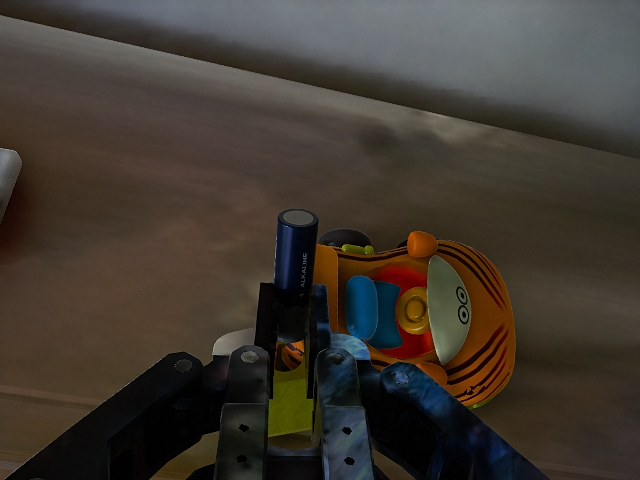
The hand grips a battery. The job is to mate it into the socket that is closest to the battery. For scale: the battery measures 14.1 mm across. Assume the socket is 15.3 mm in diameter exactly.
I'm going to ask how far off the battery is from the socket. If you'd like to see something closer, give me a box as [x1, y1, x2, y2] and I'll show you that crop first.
[140, 200, 400, 460]
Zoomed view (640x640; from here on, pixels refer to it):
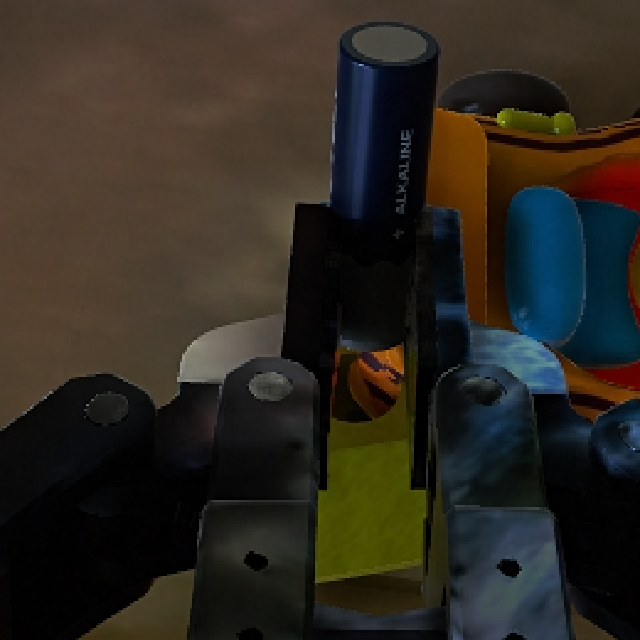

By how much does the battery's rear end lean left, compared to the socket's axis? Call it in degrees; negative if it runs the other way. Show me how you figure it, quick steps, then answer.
Leading end at (367, 329)
50 mm back along its center line: (389, 45)
If it were straight, that would be at (380, 72)
The difference has a component of 8.1 px right
At about 7.39 px/mm, that's 8.1 / 7.39 = 1.1 mm
Its rear end leans asin(1.1 / 50) = 1° that way, so its leading end points left
Answer: -1

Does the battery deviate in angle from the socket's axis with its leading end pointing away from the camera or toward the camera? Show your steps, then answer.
Leading end at (367, 329)
50 mm back along its center line: (389, 45)
If it were straight, that would be at (380, 72)
The difference has a component of 30.4 px away from the camera
At about 4.4 px/mm, that's 30.4 / 4.4 = 6.9 mm
Its rear end leans asin(6.9 / 50) = 8° that way, so its leading end points toward the camera
Answer: toward

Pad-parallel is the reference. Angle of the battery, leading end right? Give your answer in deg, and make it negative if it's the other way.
0

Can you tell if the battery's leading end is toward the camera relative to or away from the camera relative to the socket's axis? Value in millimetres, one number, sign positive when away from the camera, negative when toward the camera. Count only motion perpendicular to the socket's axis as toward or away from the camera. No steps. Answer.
-10.4

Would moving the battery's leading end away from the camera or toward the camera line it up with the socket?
away

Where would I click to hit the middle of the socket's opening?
(355, 387)

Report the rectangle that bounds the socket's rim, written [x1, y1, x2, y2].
[310, 353, 399, 422]

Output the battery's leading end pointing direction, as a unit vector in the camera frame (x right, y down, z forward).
[-0.09, 0.86, 0.50]

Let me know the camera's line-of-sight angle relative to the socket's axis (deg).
40°

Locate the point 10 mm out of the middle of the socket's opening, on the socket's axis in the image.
(357, 347)

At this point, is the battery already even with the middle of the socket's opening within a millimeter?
no

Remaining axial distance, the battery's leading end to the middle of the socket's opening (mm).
25.8 mm

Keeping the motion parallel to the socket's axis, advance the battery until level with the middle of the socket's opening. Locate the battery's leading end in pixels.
(361, 436)
